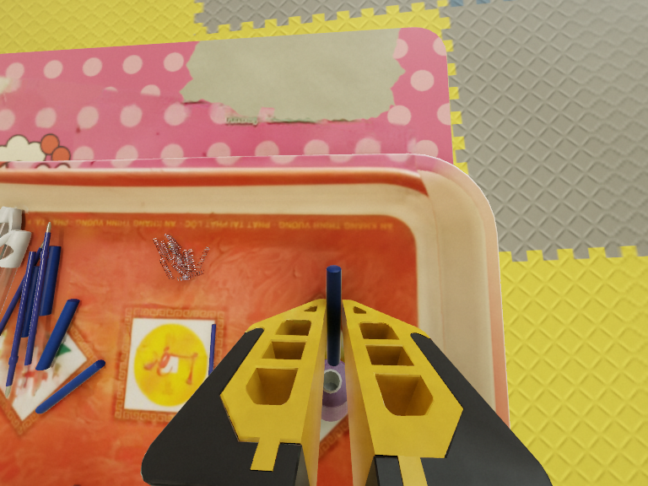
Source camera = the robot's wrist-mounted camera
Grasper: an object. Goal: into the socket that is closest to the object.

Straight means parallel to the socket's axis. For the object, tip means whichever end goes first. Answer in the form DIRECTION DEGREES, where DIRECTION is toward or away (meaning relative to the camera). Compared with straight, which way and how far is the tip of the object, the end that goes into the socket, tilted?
toward 5.1
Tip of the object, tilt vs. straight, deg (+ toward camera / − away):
5.1°
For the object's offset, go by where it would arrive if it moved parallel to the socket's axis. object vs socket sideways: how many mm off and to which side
2 mm, right
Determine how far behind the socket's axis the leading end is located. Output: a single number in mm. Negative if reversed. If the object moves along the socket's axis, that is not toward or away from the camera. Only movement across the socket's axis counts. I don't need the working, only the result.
2
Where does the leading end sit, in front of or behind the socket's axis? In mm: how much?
behind, 2 mm
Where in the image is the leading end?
(333, 360)
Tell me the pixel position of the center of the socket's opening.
(330, 380)
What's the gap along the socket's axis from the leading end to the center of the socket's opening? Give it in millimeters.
13 mm
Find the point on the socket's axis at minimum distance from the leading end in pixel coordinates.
(330, 365)
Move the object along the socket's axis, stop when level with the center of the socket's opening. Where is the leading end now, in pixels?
(333, 375)
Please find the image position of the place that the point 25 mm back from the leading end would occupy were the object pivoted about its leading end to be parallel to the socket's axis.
(334, 327)
